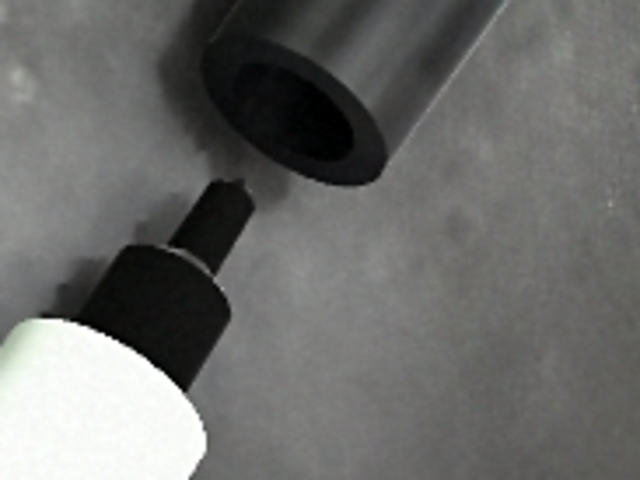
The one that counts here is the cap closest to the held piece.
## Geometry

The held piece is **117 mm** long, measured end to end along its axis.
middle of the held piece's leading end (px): (243, 178)
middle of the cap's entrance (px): (292, 112)
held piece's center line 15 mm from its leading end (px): (146, 330)
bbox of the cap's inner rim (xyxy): [231, 62, 354, 161]
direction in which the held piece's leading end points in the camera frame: [0.47, -0.67, 0.58]
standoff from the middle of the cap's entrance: 5.0 mm
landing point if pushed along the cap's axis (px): (277, 130)

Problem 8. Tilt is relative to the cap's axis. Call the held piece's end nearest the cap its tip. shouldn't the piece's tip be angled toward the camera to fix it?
yes

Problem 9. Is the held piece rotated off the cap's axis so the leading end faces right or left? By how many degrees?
2° left

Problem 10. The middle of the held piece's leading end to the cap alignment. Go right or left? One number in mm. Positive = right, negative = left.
0.1

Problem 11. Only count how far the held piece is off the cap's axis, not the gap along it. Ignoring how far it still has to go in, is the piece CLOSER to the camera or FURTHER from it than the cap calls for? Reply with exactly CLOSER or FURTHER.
FURTHER
